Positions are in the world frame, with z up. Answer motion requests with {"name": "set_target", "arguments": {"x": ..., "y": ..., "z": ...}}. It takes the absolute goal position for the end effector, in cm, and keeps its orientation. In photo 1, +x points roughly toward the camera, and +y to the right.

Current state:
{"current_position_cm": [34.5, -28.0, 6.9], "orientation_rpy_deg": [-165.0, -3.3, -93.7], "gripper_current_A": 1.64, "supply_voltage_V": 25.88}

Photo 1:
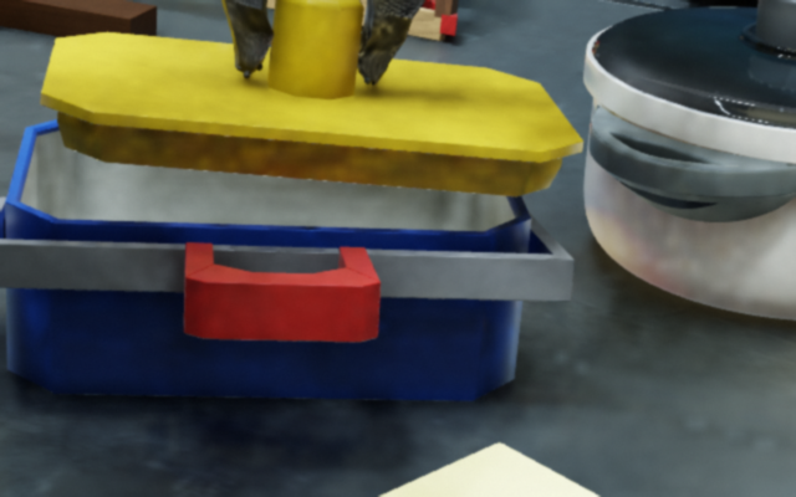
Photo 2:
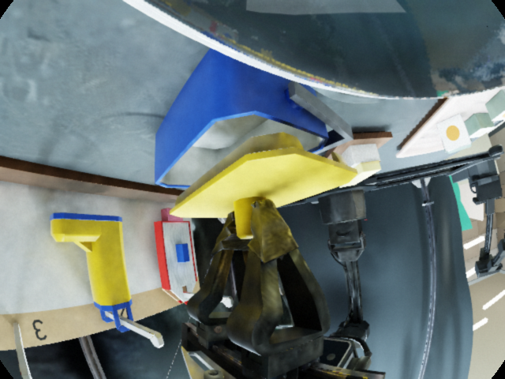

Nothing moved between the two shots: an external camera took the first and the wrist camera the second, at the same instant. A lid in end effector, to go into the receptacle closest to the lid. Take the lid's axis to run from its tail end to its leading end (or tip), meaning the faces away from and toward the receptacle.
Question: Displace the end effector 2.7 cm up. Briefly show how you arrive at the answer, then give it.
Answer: Now at [34.5, -28.0, 6.9]
Move by [0.0, 0.0, 2.7]
x: 34.5 + 0.0 = 34.5
y: -28.0 + 0.0 = -28.0
z: 6.9 + 2.7 = 9.6
Answer: {"name": "set_target", "arguments": {"x": 34.5, "y": -28.0, "z": 9.6}}
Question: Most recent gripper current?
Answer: 1.64 A
